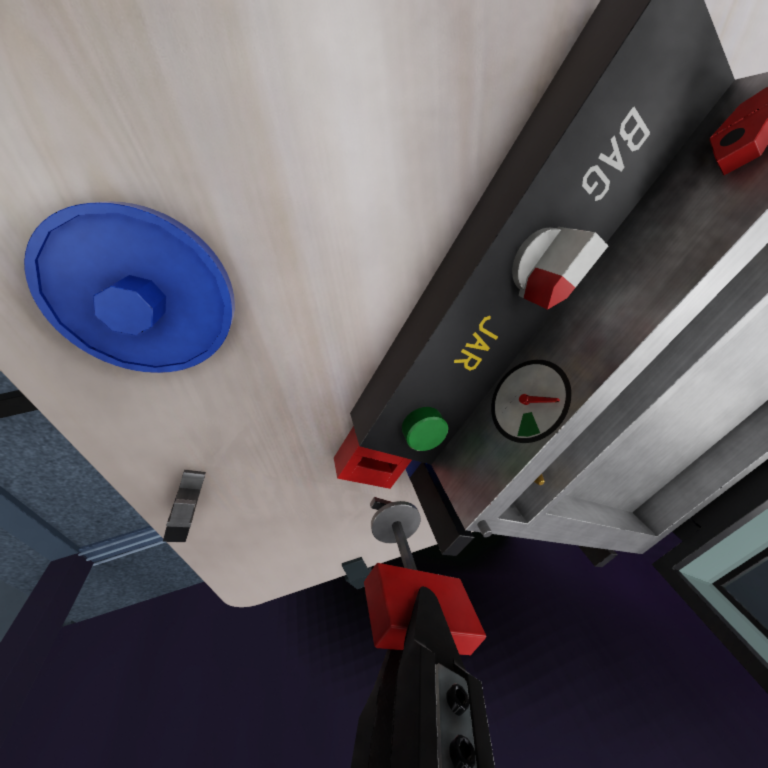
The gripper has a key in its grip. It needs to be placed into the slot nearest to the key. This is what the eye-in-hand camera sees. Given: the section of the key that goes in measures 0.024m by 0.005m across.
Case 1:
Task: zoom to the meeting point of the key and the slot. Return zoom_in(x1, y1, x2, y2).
zoom_in(250, 410, 470, 630)
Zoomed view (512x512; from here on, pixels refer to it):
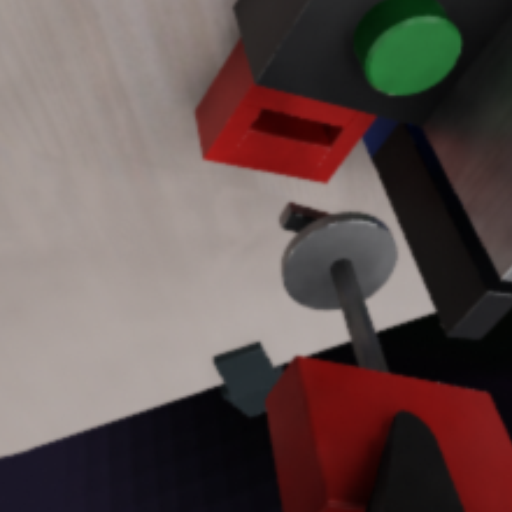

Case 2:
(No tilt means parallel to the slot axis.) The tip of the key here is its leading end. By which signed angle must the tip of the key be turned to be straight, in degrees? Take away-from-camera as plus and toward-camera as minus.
-9.5°

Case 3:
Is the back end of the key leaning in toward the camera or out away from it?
toward

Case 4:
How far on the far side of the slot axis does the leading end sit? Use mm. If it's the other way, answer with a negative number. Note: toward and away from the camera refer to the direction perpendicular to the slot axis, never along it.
-6.1
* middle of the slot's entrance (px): (298, 129)
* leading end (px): (325, 217)
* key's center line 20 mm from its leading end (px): (347, 286)
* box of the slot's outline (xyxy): [250, 109, 344, 147]
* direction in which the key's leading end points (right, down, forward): [-0.22, -0.38, 0.90]
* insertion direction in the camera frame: [-0.26, -0.52, 0.81]
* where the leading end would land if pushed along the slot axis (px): (291, 115)
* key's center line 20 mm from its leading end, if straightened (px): (350, 295)
